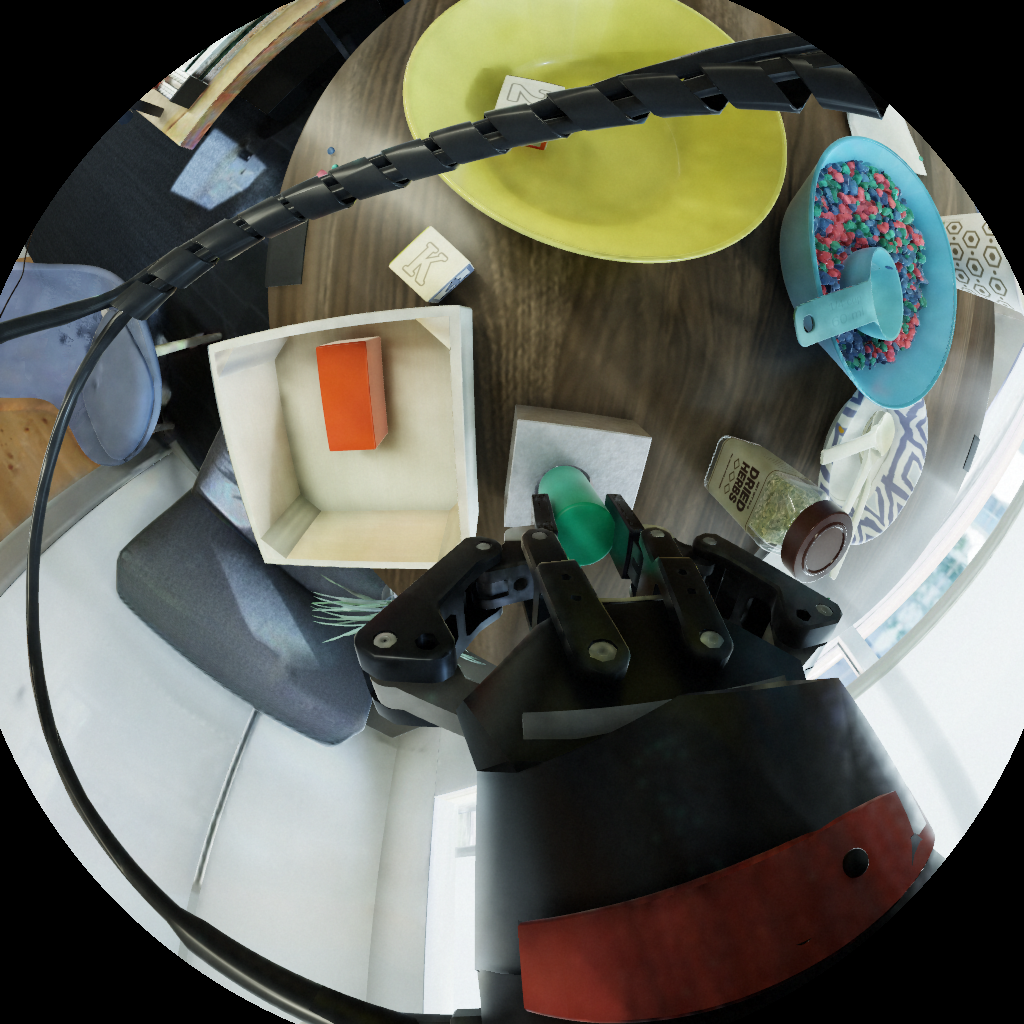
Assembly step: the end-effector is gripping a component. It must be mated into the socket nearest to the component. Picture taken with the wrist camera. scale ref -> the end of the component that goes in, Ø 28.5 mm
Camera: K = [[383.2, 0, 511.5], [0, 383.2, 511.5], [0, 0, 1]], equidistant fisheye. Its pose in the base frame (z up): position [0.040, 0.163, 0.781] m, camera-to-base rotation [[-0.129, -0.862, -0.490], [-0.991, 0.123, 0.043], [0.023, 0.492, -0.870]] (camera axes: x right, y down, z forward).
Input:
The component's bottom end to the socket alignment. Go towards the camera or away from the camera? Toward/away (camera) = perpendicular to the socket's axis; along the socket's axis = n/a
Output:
Away
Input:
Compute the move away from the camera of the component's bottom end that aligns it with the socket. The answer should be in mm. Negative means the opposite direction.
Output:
2.9
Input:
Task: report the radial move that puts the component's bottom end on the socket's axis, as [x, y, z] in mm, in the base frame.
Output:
[-2.9, -0.4, 0.0]
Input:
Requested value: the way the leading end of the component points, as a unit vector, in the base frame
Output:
[-0.15, -0.01, -0.99]
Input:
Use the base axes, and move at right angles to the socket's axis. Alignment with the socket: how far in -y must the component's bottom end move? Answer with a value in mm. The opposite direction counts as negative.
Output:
0.4
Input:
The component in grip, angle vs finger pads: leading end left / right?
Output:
Right
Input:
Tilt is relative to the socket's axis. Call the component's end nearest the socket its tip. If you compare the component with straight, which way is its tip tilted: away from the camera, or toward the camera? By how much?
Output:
Away from the camera, 9 degrees
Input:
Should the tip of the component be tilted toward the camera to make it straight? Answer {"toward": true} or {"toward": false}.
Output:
{"toward": true}
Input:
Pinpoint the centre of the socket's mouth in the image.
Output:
x=564, y=492
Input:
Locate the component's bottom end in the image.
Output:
x=563, y=490
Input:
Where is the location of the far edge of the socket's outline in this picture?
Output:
x=572, y=517
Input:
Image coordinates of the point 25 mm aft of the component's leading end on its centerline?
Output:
x=569, y=505
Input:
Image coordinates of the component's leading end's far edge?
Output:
x=571, y=513
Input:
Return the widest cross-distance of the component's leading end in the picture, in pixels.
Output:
51
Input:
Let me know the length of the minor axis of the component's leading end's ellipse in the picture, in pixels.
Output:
49
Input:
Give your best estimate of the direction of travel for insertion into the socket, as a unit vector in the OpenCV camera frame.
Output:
[-0.02, -0.49, 0.87]
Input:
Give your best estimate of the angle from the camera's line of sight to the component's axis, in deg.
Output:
19
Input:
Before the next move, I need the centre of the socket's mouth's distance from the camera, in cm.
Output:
21.6 cm
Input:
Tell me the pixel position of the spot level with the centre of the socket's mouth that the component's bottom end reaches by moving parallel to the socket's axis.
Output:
x=563, y=488
